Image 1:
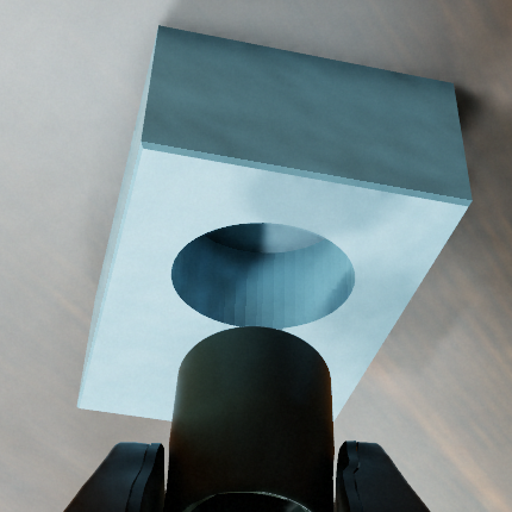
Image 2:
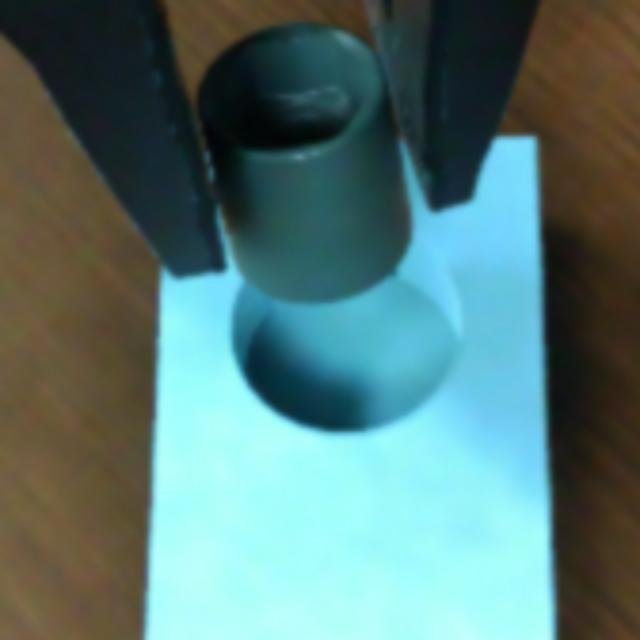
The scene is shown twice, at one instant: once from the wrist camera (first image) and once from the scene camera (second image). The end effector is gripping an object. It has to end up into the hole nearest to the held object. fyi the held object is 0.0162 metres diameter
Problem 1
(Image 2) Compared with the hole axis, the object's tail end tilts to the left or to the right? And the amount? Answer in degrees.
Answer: left, 1 degree
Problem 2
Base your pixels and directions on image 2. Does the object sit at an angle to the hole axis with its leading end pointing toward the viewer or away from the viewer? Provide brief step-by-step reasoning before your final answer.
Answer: Leading end at (321, 237)
10 mm back along its center line: (305, 160)
If it were straight, that would be at (312, 185)
The difference has a component of 27.8 px away from the viewer
At about 10.6 px/mm, that's 27.8 / 10.6 = 2.6 mm
Its tail end leans asin(2.6 / 10) = 15° that way, so its leading end points toward the viewer
So: toward
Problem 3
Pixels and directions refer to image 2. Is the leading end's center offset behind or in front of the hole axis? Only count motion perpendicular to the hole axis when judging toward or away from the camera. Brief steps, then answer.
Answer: Image 2: leading end at (321, 237), hole at (345, 324)
Image 1: leading end at (254, 380), hole at (262, 279)
Let g be the gap along the axis, d the offset away from image 2's camera, and s the offset to the right in image 2
s ≈ -0.7 mm
In image 2 it looks 7.9 mm out along the axis: 0.4 g + 0.92 d = 7.9
In image 1 it looks 10.3 mm out along the axis: 0.83 g - 0.56 d + 0.03 s = 10.3
Solving: g = 14.1 mm, d = 2.5 mm
So: behind
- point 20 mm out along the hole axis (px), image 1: (258, 445)
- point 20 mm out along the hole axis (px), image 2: (329, 230)
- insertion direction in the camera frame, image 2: [0.14, 0.40, 0.91]
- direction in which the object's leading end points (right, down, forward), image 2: [0.18, 0.62, 0.77]
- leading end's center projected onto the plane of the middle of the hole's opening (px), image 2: (333, 302)
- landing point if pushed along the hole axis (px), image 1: (258, 267)
